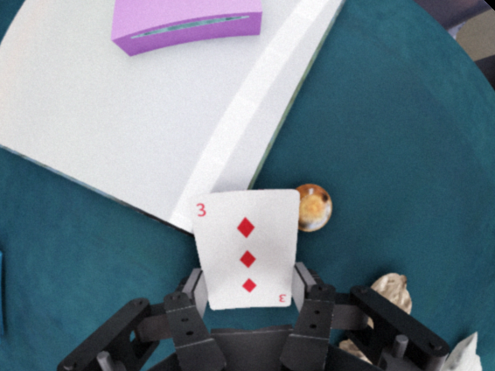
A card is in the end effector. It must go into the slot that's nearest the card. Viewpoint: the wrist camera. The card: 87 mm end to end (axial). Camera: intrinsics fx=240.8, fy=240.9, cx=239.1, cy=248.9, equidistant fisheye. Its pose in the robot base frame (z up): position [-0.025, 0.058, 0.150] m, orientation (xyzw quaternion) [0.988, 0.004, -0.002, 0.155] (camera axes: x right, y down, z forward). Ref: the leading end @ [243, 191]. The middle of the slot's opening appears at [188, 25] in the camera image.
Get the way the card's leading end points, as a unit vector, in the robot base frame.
[-0.07, 0.95, 0.31]

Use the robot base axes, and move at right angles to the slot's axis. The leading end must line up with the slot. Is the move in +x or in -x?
-x

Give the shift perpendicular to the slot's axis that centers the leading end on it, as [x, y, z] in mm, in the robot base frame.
[-22.4, -1.9, -2.6]

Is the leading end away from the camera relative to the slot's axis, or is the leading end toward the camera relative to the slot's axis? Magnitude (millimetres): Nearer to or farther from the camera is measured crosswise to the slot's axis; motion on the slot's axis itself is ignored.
5 mm toward

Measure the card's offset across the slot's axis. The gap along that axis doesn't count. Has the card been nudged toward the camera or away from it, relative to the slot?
Toward it

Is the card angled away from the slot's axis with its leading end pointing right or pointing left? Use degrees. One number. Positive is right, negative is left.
-1.1

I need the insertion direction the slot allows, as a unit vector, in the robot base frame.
[-0.08, 1.00, 0.00]

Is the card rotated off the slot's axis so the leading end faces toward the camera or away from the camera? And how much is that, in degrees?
18.0° toward

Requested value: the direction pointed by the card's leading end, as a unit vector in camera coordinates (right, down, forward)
[-0.07, -0.81, -0.59]

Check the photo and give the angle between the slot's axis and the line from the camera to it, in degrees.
53.7

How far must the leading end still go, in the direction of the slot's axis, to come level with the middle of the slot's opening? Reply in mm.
100 mm

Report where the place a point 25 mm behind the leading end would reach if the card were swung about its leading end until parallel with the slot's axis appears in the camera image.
[246, 239]

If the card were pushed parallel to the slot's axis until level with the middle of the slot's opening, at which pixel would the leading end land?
[228, 17]
